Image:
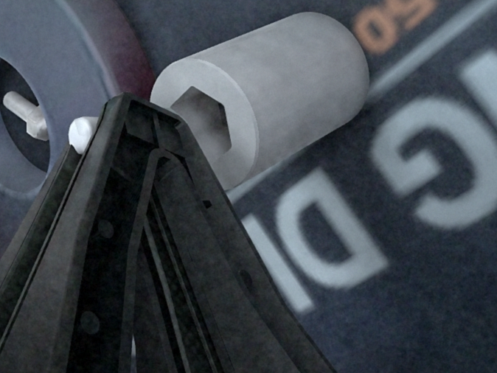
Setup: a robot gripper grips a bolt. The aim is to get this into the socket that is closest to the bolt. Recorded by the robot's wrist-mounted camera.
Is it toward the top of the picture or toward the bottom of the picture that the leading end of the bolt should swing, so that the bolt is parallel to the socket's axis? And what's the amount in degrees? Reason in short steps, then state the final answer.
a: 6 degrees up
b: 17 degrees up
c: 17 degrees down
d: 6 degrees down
Leading end at [173, 135]
20 mm back along its center line: [85, 136]
If it were straight, that would be at [91, 175]
The difference has a component of 37.2 px toward the top of the picture
At about 6.25 px/mm, that's 37.2 / 6.25 = 6.0 mm
Its rear end leans asin(6.0 / 20) = 17° that way, so its leading end points toward the bottom of the picture
=> b
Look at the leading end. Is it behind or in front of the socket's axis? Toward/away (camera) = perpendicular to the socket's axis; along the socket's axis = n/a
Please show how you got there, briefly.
Leading end at [173, 135], socket at [200, 126]
Gap along the axis ≈ 2.6 mm
Pushed straight in, it lands at [182, 131]
Its miss has a component of 17.3 px away from the viewer
Scale that way ≈ 4.0 px/mm
Offset = 17.3 / 4.0 = 4.3 mm
=> Behind
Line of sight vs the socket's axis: 45 degrees
